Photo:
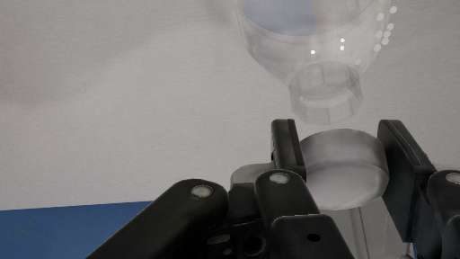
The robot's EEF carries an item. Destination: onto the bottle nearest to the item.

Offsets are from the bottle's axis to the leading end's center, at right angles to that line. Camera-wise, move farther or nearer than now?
Farther

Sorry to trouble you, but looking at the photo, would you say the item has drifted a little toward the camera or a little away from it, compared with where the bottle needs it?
toward
